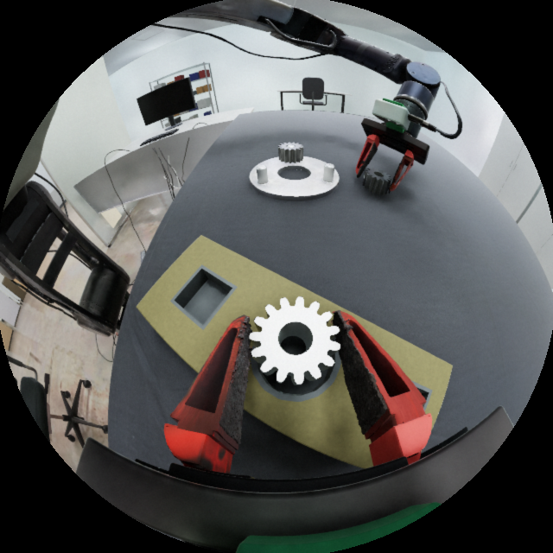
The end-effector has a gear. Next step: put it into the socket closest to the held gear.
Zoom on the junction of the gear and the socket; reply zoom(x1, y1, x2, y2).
zoom(210, 270, 380, 440)
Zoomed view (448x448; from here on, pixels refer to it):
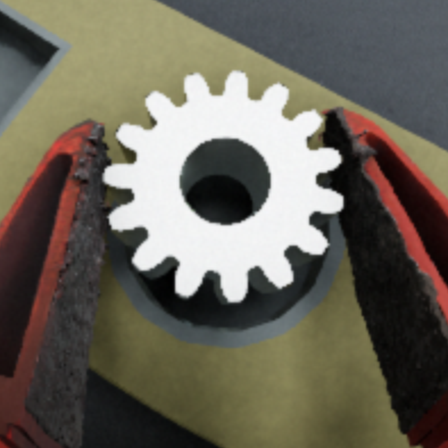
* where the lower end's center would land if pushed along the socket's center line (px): [218, 208]
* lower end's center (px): [218, 207]
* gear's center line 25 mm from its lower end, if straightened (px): [221, 181]

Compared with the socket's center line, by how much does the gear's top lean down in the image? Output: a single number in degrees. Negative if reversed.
-0.2

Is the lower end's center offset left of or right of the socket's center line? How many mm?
left, 1.8 mm

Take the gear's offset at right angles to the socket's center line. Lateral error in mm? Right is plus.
-1.8 mm
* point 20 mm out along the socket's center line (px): [231, 213]
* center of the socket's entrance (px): [227, 228]

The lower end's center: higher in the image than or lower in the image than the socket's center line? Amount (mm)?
higher, 4.6 mm
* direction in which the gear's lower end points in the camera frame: [0.03, 0.53, 0.85]

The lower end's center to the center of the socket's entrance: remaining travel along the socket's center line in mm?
Unclear from nearly end-on: about 0 to 4 mm. A look from the side would help.
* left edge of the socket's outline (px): [122, 229]
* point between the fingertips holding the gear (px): [218, 158]
